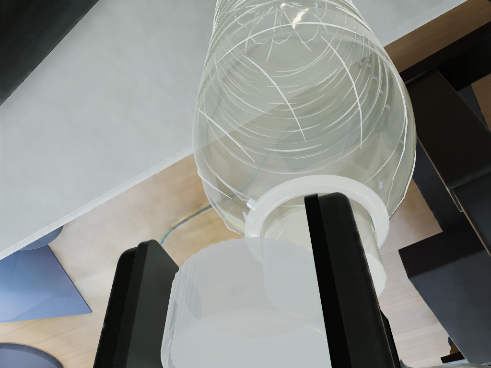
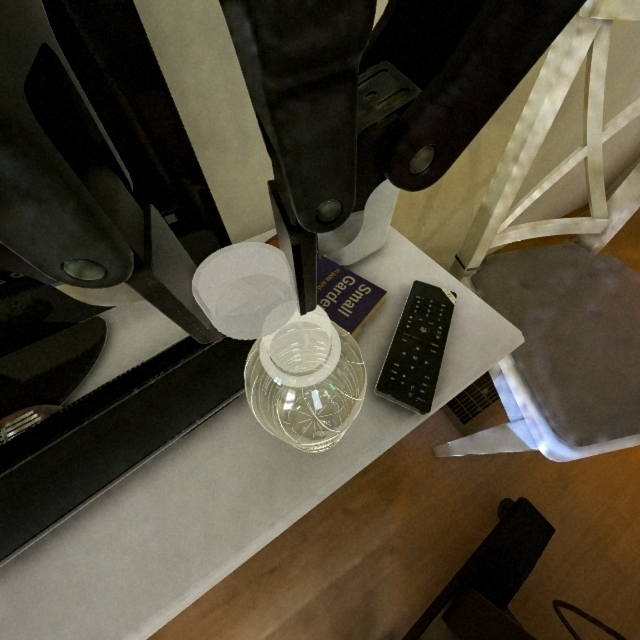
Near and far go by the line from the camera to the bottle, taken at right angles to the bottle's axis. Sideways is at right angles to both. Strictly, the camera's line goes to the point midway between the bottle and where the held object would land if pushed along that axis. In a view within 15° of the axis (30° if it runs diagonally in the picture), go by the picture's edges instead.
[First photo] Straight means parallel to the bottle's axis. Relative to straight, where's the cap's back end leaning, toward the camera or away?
It's leaning toward the camera.

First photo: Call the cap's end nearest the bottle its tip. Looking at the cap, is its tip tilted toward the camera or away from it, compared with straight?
away

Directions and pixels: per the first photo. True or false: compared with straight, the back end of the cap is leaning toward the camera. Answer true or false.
true

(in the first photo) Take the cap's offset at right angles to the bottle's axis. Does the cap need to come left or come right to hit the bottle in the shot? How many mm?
Right, 13.0 mm

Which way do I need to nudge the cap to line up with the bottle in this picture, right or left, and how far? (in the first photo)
Right, 13.0 mm

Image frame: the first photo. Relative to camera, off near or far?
Near

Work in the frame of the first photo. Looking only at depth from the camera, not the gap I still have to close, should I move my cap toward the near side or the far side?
Toward the far side.

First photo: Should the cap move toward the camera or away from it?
away
